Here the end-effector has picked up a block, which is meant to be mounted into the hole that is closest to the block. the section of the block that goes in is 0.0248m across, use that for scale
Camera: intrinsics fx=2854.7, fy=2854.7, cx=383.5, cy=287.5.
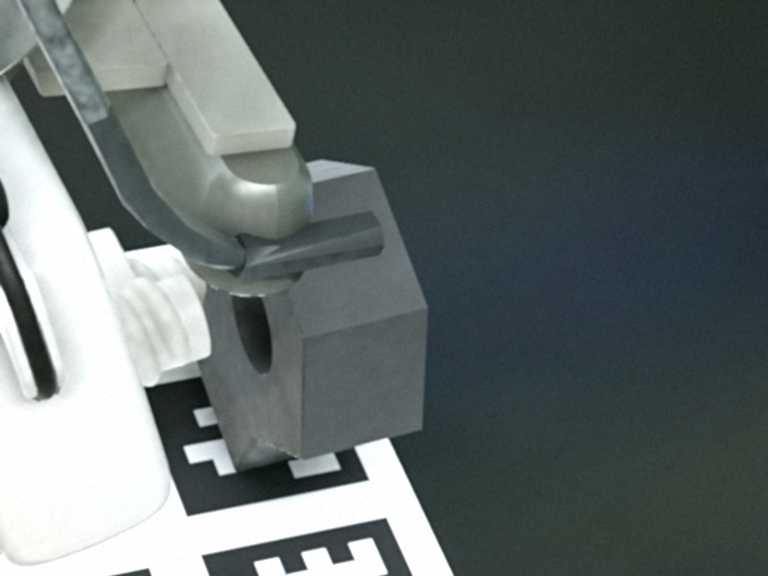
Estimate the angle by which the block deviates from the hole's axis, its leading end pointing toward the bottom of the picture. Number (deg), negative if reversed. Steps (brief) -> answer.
Leading end at (195, 315)
10 mm back along its center line: (155, 328)
If it were straight, that would be at (155, 324)
The difference has a component of 3.3 px toward the bottom of the picture
At about 4.31 px/mm, that's 3.3 / 4.31 = 0.8 mm
Its back end leans asin(0.8 / 10) = 5° that way, so its leading end points toward the top of the picture
Answer: -5

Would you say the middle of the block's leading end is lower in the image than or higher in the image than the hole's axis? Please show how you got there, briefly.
Leading end at (195, 315), hole at (251, 321)
Gap along the axis ≈ 12.9 mm
Pushed straight in, it lands at (247, 302)
Its miss has a component of 19.4 px toward the top of the picture
Scale that way ≈ 4.26 px/mm
Offset = 19.4 / 4.26 = 4.6 mm
Answer: Higher

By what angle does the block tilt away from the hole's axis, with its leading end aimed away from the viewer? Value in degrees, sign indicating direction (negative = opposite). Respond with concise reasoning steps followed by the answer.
If it were straight, the block would be seen about 74° from end-on
It's seen about 79° from end-on
Its back end leans 79 - 74 = 5° away from the viewer, so its leading end points toward the viewer
Answer: -5
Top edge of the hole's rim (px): (238, 267)
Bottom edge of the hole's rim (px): (264, 375)
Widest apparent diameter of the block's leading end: 86 px
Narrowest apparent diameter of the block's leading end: 17 px
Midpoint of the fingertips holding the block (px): (1, 388)
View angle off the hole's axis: 73°
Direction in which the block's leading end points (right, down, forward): [0.92, -0.30, 0.26]
